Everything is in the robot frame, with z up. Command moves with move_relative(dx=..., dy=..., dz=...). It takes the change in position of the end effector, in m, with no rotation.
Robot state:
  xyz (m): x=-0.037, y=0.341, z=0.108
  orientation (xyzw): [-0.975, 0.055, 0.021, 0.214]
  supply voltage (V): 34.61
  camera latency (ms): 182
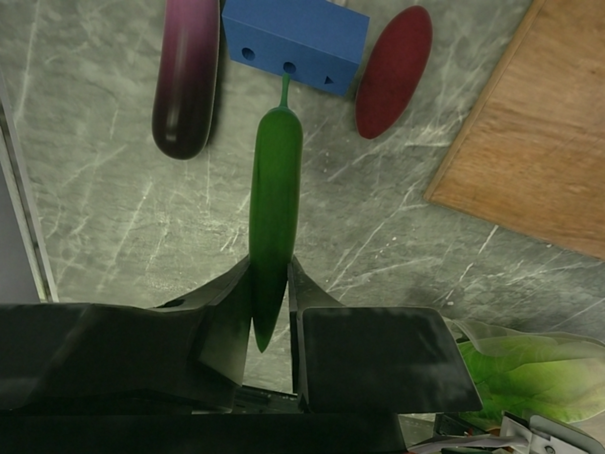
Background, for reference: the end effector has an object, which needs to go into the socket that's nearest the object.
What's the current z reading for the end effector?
0.108 m

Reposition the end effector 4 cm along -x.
move_relative(dx=-0.040, dy=0.000, dz=0.000)
